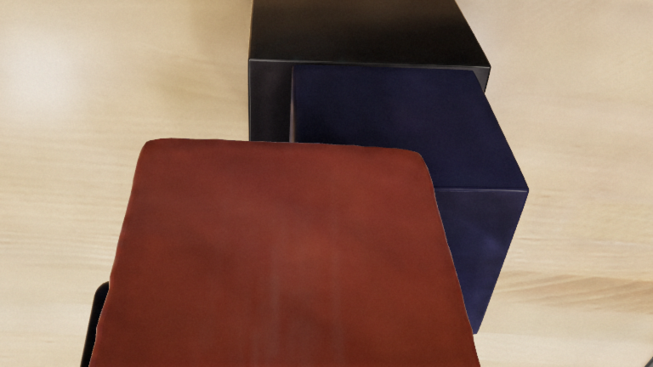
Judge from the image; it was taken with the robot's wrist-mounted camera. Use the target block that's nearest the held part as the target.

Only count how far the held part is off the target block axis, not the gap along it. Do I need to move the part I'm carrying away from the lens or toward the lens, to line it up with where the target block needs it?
I need to move it away from the lens.
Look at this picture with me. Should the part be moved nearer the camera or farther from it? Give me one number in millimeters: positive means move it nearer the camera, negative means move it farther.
-18.9 mm
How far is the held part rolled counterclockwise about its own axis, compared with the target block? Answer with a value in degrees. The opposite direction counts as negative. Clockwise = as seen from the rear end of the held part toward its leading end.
-1.1
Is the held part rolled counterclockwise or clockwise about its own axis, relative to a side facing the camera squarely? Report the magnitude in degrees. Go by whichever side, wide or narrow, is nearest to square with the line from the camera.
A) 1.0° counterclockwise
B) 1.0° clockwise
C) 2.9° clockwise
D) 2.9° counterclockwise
C
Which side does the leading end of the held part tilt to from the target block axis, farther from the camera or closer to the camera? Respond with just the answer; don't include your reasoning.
closer
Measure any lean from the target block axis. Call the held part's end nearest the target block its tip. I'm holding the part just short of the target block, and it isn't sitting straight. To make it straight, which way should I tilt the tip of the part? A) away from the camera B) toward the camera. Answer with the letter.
A
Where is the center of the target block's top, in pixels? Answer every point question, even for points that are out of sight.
(398, 270)
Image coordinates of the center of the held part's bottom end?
(279, 234)
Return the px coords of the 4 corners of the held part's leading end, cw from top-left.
(142, 133), (423, 145), (379, 308), (165, 305)
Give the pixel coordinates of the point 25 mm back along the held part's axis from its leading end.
(279, 341)
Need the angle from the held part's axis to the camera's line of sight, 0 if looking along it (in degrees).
48.4°
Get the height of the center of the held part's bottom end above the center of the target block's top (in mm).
3.8 mm
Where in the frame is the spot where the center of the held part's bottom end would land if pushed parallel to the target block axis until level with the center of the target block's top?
(279, 222)
